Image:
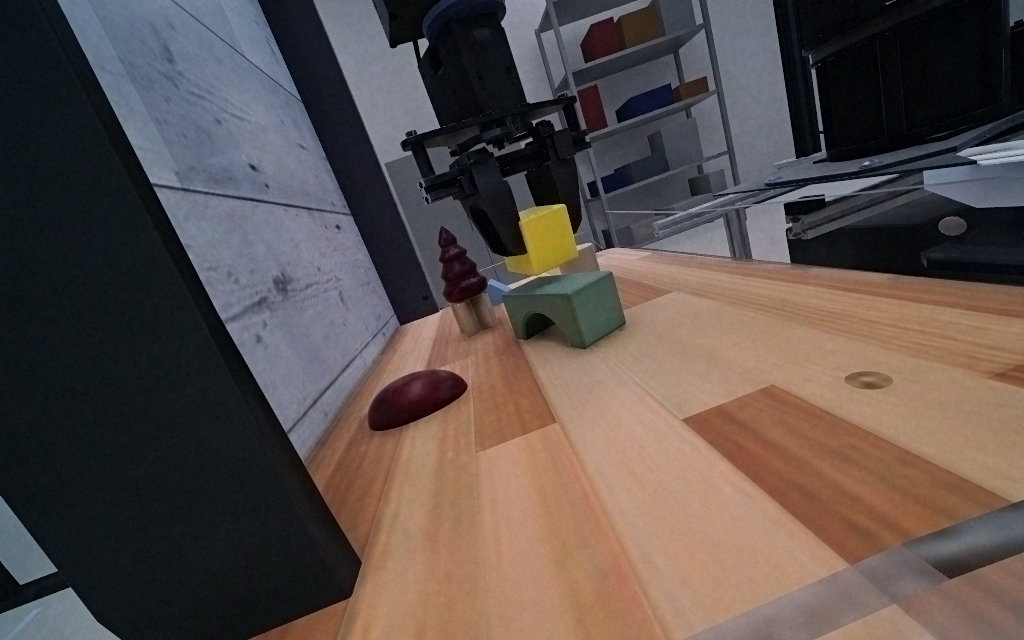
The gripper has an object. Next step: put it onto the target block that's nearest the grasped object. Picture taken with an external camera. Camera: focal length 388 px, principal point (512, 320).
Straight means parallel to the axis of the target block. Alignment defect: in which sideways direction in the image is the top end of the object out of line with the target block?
Right

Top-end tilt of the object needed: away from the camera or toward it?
The top end needs tilting 7° away from the camera.

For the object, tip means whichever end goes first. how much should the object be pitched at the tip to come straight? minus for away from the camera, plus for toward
+7°

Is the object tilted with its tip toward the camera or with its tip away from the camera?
It's tilted 7° with its tip away from the camera.

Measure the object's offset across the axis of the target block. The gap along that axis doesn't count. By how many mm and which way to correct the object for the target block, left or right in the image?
1.0 mm right

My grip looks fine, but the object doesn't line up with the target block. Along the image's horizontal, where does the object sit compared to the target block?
To the left of it.

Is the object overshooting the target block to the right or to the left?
left

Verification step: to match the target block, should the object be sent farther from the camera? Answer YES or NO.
NO
